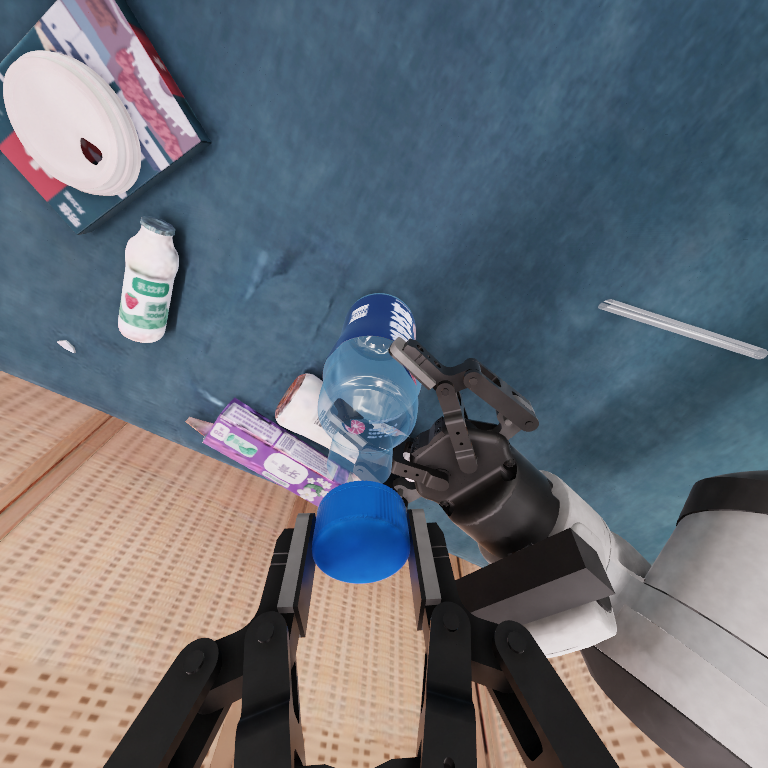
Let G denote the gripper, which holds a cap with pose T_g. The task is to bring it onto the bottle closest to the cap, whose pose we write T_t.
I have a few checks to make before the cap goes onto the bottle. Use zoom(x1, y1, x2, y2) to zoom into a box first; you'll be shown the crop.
zoom(270, 430, 430, 590)
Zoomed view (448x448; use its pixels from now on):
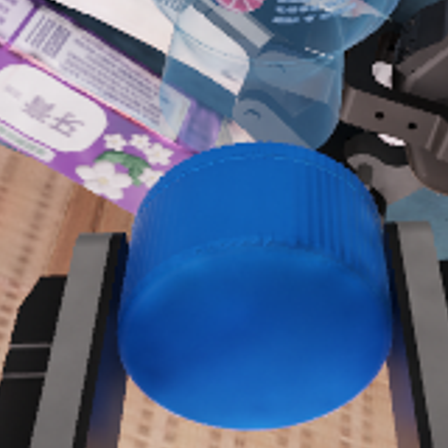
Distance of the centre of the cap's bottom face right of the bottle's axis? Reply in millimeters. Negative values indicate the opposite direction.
4
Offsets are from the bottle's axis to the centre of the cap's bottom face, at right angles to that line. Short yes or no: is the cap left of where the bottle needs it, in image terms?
No
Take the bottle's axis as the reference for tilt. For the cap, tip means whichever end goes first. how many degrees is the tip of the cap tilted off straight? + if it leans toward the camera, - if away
-9.1°
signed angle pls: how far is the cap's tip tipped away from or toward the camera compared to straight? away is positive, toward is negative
+9.1°
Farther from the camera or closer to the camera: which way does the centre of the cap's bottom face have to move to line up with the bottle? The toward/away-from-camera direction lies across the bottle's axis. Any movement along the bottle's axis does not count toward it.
closer
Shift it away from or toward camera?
Toward
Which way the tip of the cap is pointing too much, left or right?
It points too much to the left.
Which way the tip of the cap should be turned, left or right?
It should be turned to the right.
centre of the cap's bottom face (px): [257, 236]
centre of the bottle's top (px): [249, 106]
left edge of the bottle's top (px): [157, 95]
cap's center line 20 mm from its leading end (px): [256, 346]
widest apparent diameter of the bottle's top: 181 px
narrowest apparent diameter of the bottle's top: 124 px
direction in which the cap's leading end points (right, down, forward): [-0.05, -0.43, 0.90]
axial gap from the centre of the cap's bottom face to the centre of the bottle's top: 24 mm
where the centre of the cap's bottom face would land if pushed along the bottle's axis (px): [271, 119]
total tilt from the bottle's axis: 10.1°
